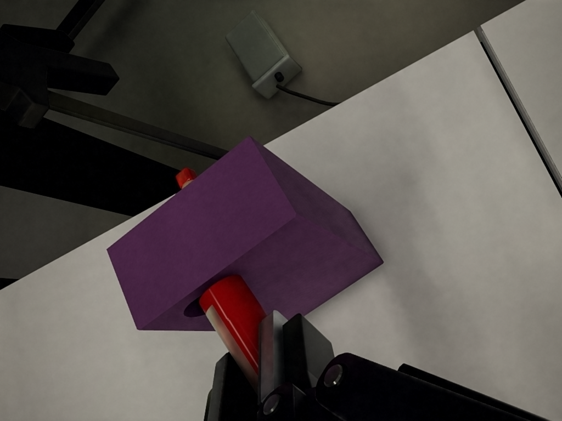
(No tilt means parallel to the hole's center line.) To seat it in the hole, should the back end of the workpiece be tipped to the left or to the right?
left
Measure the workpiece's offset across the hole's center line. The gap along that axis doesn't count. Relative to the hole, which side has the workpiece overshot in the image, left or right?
Right
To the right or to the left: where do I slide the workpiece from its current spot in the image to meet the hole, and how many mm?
To the left, 4.2 mm
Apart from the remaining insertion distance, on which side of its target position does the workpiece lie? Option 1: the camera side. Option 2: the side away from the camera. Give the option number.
1
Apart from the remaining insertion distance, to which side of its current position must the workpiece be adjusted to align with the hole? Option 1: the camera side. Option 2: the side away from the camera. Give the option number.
2
